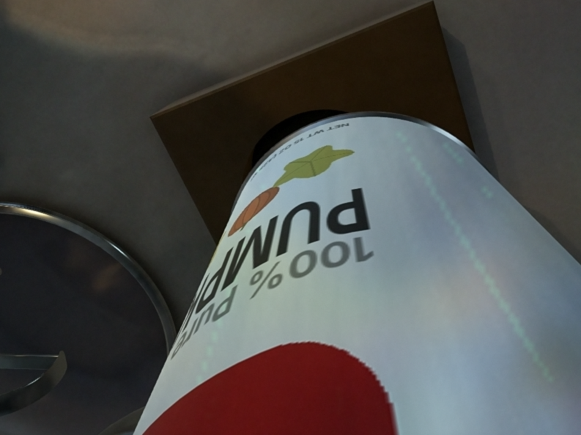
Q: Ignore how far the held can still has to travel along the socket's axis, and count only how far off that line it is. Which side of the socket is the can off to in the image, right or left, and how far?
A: Right, 11.7 mm
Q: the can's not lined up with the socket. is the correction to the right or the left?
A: to the left
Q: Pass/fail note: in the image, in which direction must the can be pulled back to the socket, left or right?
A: Left
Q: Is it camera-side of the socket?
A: Yes.
